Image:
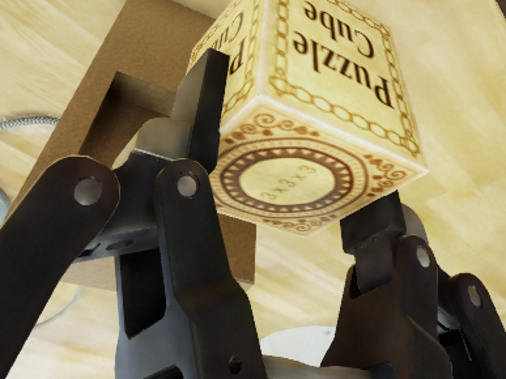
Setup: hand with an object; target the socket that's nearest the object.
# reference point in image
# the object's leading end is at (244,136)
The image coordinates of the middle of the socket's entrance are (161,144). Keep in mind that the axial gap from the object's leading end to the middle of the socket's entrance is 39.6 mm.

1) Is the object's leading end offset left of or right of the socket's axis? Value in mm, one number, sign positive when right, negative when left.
+25.8
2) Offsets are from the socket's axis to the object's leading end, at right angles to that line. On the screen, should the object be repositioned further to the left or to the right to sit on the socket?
It should be repositioned further to the left.
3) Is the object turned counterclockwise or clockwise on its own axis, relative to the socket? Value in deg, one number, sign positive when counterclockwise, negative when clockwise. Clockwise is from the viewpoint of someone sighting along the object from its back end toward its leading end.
+1
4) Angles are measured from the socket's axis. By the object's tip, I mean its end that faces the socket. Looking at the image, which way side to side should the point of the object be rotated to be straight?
Right
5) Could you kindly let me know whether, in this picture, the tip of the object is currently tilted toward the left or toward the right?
The tip is tilted toward the left.
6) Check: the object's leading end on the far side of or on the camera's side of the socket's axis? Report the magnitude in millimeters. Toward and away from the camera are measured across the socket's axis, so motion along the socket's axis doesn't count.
camera's side, 5.9 mm
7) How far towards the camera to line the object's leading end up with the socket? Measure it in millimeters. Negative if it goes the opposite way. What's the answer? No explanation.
-5.9
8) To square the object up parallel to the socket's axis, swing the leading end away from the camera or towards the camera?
towards
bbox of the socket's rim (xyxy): [58, 70, 230, 233]
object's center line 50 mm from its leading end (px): (327,65)
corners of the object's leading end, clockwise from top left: (192,48), (303,99), (305,239), (152,193)
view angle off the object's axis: 42°
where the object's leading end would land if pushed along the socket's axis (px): (202,189)
